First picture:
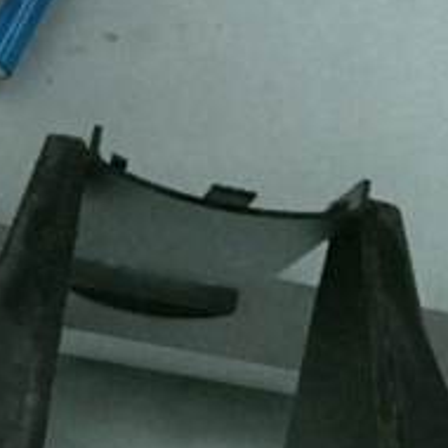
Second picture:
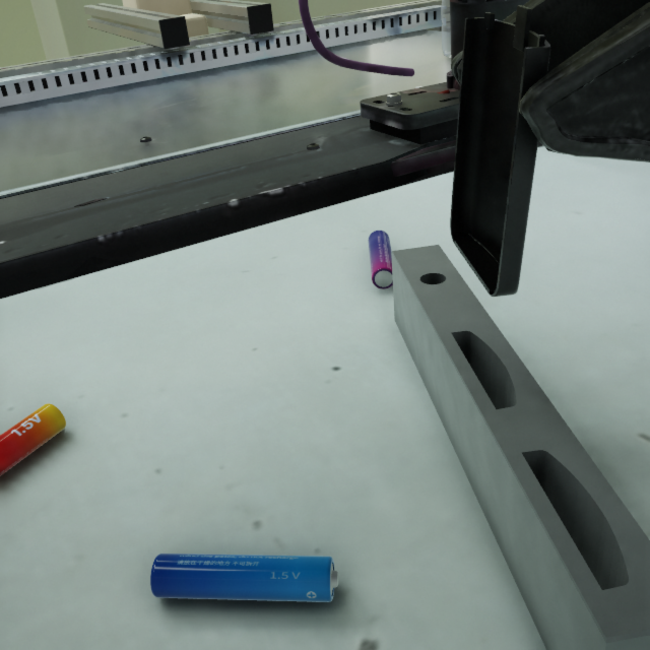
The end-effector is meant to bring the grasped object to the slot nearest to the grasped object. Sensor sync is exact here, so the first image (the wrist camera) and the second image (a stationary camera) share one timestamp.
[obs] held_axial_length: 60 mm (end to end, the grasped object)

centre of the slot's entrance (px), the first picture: (143, 292)
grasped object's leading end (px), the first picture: (173, 255)
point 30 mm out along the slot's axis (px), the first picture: (170, 259)
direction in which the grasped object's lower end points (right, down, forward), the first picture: [-0.18, 0.30, 0.94]
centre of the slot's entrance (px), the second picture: (487, 365)
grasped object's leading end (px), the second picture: (486, 266)
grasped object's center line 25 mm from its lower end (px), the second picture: (496, 170)
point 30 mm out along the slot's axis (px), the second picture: (490, 265)
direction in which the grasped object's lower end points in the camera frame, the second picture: [0.02, 0.85, 0.52]
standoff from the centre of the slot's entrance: 29.9 mm
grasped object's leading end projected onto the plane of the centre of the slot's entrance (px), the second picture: (483, 364)
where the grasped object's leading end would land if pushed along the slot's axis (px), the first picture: (146, 289)
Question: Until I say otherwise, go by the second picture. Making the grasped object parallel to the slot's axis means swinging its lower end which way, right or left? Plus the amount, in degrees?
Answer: 4° right
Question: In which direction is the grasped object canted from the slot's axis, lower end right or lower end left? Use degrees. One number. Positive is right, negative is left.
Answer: -4
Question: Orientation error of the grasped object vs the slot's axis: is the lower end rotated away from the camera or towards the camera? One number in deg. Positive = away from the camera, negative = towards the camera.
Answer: 1
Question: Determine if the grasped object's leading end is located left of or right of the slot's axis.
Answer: left
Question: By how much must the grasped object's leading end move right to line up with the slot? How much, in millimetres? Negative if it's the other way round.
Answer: 0.9
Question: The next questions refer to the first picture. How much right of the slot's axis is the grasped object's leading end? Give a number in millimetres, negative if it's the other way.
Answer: 0.6
